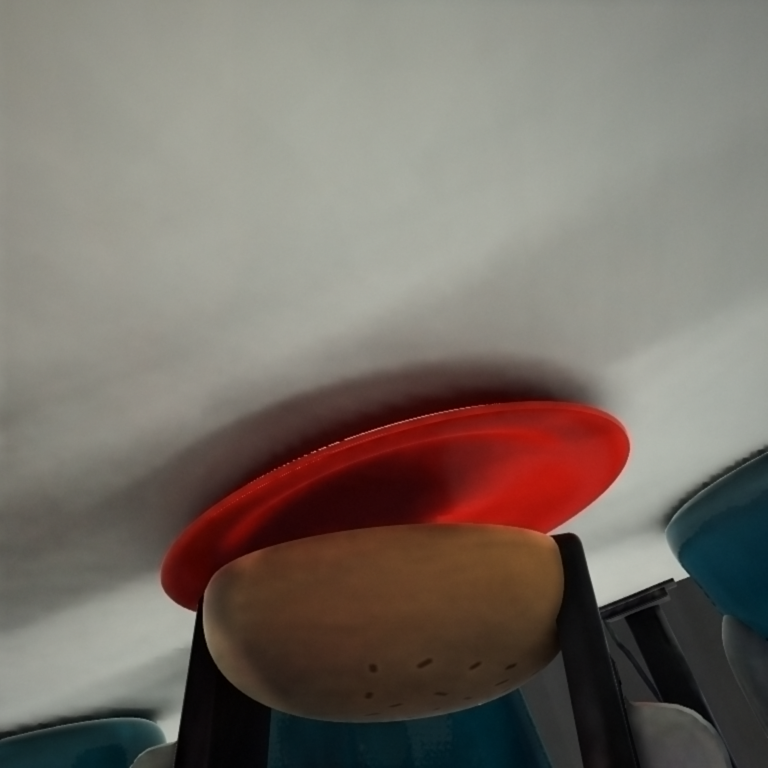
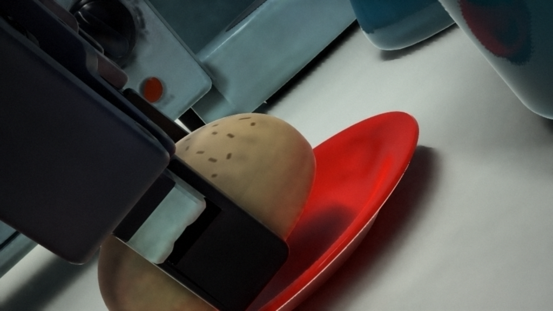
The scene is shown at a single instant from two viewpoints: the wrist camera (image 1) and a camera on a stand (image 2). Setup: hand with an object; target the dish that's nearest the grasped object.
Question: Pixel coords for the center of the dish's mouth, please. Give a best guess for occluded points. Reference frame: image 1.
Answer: (400, 535)

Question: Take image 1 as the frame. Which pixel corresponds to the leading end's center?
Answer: (390, 573)

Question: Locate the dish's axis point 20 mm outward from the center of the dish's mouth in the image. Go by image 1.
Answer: (430, 631)

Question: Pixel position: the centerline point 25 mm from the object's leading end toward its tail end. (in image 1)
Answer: (402, 719)

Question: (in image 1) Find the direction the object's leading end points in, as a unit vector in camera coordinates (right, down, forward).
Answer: [-0.08, -0.85, 0.52]

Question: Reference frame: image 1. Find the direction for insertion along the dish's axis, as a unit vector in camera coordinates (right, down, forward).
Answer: [-0.28, -0.81, 0.51]

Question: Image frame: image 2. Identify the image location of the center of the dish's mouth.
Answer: (267, 237)

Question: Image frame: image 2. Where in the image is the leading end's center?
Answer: (222, 236)

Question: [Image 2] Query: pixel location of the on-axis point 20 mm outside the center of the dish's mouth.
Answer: (219, 183)

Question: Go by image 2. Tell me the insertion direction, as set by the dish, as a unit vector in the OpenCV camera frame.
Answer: [0.64, 0.74, 0.19]

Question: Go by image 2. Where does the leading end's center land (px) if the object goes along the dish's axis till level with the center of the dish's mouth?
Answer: (244, 260)

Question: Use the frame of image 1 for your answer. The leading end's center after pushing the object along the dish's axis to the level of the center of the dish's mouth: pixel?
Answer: (377, 530)

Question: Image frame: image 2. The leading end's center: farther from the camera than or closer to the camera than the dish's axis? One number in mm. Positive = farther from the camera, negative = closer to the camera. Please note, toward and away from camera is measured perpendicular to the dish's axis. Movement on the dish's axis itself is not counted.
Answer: -1.7

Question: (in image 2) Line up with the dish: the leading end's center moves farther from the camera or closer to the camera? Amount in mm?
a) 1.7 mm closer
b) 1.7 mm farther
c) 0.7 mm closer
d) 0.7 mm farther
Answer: b

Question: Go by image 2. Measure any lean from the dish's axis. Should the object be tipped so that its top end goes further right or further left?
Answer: right

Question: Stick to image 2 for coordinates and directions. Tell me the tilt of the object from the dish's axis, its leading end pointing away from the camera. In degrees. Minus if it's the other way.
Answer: 11

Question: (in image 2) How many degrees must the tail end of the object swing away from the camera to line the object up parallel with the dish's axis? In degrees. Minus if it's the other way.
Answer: 11
